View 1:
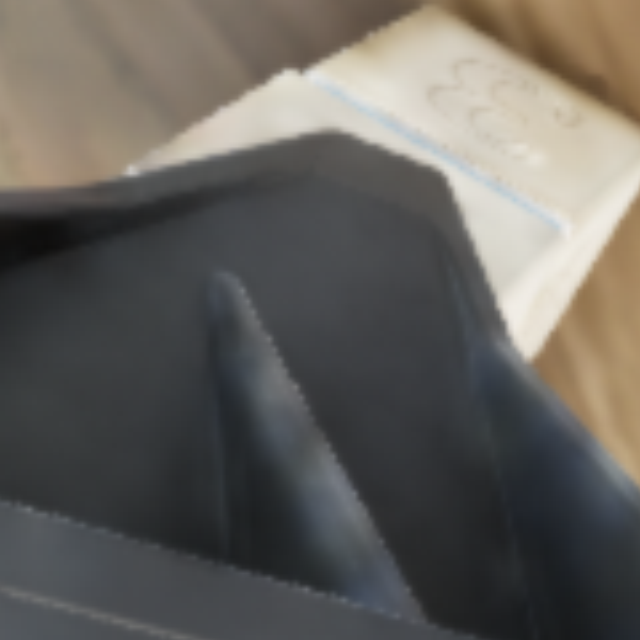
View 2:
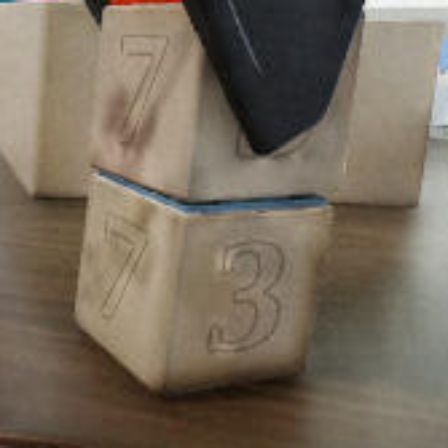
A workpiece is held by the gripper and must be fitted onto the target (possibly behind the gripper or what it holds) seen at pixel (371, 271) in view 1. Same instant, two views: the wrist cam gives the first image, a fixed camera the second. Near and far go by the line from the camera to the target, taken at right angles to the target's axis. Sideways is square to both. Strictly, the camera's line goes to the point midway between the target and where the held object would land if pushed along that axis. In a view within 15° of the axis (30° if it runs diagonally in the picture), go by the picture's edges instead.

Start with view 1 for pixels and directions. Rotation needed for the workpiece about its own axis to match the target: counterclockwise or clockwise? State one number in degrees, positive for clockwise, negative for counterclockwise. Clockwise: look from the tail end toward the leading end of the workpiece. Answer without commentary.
1

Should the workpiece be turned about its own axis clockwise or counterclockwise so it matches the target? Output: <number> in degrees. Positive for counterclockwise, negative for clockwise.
-1

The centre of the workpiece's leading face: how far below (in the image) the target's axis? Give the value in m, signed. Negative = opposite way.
-0.0003

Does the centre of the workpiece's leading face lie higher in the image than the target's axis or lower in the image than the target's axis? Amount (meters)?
Higher, 0.0003 m

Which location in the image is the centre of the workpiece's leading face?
(368, 271)

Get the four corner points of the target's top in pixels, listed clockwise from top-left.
(306, 70), (563, 231), (432, 458), (199, 307)

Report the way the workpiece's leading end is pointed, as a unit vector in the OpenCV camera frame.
[0.39, -0.44, 0.81]

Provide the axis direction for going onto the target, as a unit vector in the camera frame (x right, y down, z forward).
[0.39, -0.41, 0.82]

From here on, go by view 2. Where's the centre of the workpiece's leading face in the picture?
(208, 179)

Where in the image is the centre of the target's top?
(206, 182)

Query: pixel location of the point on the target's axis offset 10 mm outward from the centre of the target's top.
(211, 123)

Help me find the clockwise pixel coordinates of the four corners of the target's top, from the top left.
(92, 167), (221, 164), (335, 199), (185, 206)

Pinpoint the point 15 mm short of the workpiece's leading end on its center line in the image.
(214, 90)

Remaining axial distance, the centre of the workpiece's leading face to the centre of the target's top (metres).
0.0006 m

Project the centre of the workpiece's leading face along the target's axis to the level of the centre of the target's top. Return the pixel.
(207, 182)

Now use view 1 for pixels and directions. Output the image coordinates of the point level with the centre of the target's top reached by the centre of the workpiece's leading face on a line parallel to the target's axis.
(370, 268)
